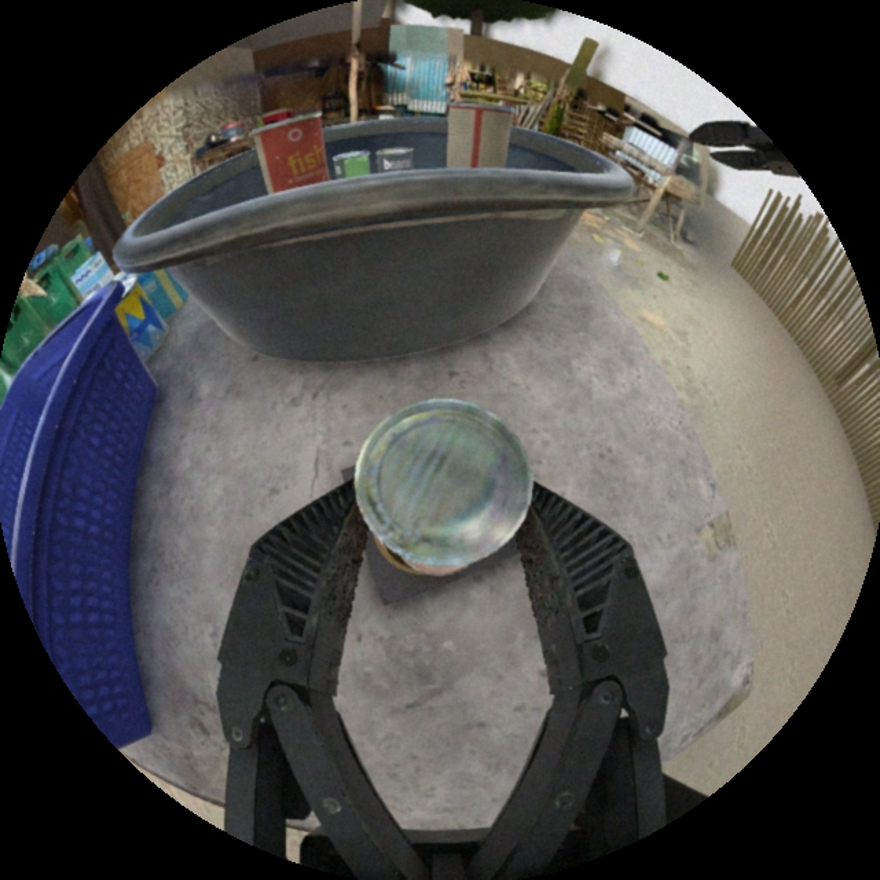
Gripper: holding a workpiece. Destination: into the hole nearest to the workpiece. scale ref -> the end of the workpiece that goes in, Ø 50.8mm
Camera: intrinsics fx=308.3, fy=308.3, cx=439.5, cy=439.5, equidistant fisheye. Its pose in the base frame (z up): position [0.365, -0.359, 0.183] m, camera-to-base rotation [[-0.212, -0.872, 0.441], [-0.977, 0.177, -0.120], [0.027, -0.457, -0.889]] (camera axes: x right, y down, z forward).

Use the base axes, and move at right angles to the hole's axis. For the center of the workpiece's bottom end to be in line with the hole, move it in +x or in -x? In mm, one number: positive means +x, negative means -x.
+5.4
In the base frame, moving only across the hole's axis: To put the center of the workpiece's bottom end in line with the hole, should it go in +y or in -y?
+y
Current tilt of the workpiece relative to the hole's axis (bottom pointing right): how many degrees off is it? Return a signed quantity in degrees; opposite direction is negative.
0
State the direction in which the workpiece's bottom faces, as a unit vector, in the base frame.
[0.00, -0.01, -1.00]
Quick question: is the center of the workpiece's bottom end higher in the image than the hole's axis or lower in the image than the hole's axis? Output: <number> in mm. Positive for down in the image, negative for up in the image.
+3.7
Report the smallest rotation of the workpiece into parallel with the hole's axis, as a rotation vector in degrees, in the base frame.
[0, 0, 0]
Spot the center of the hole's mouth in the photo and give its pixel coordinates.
(423, 523)
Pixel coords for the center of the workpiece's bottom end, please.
(438, 529)
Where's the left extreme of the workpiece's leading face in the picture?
(392, 528)
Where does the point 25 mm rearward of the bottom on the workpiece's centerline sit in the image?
(439, 520)
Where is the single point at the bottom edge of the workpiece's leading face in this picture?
(438, 575)
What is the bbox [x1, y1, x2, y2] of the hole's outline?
[377, 479, 470, 569]
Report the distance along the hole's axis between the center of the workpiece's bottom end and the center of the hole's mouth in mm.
Can't tell exactly when looking along the axis: about 0 to 13 mm. A look from the side would help.
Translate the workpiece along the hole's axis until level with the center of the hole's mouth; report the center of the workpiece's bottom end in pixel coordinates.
(438, 529)
